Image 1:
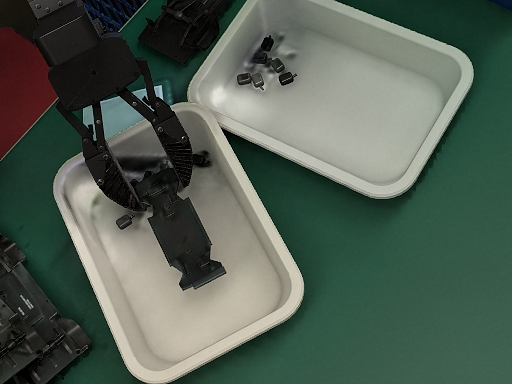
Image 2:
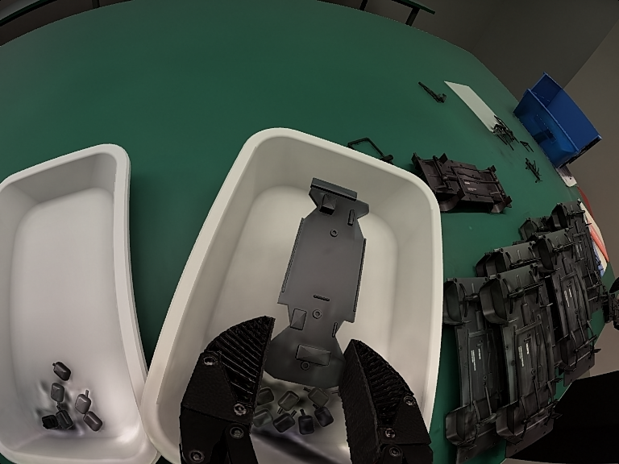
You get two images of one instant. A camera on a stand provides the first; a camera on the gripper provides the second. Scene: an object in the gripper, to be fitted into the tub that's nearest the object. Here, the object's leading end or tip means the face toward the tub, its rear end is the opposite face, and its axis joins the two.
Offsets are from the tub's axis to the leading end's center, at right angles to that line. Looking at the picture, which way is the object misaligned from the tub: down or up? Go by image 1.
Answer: Down
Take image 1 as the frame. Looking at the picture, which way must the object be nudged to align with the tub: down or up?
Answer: Up
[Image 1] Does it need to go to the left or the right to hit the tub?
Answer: left
